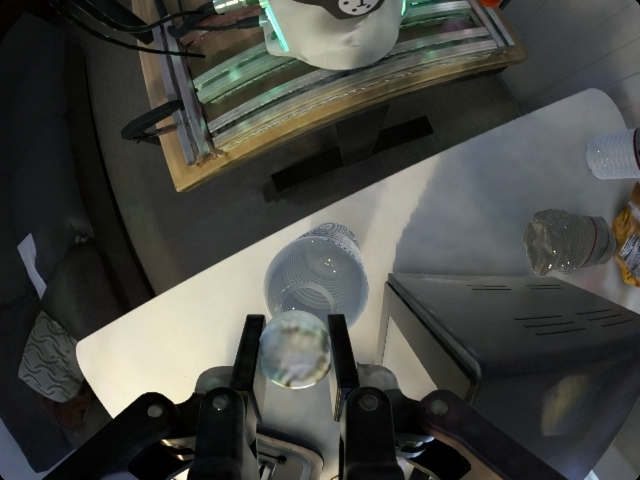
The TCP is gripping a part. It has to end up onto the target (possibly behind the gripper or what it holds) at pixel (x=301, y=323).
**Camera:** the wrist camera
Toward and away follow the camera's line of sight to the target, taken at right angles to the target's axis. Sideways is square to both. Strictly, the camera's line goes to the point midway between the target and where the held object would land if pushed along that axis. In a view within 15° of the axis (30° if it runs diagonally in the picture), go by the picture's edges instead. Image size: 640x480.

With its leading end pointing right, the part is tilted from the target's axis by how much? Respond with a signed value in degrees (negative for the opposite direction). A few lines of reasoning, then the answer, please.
Leading end at (295, 343)
10 mm back along its center line: (295, 352)
If it were straight, that would be at (290, 356)
The difference has a component of 3.1 px right
At about 2.81 px/mm, that's 3.1 / 2.81 = 1.1 mm
Its back end leans asin(1.1 / 10) = 6° that way, so its leading end points left
Final answer: -6
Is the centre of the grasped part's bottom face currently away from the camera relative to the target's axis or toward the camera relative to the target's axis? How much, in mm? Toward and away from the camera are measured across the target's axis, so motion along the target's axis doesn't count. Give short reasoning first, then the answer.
Leading end at (295, 343), target at (301, 323)
Gap along the axis ≈ 13.4 mm
Pushed straight on, it lands at (301, 328)
Its miss has a component of 4.3 px away from the camera
Scale that way ≈ 2.02 px/mm
Offset = 4.3 / 2.02 = 2.1 mm
Final answer: away, 2.1 mm
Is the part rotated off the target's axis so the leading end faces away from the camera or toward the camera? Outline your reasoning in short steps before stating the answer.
Leading end at (295, 343)
10 mm back along its center line: (295, 352)
If it were straight, that would be at (290, 356)
The difference has a component of 4.5 px toward the camera
At about 2.27 px/mm, that's 4.5 / 2.27 = 2.0 mm
Its back end leans asin(2.0 / 10) = 12° that way, so its leading end points away from the camera
Final answer: away
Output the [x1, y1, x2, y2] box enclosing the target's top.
[274, 298, 328, 347]
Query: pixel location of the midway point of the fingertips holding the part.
(296, 333)
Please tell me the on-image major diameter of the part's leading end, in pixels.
69 px
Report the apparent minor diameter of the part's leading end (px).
63 px
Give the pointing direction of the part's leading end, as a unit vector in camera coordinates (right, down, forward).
[-0.07, 0.02, 1.00]
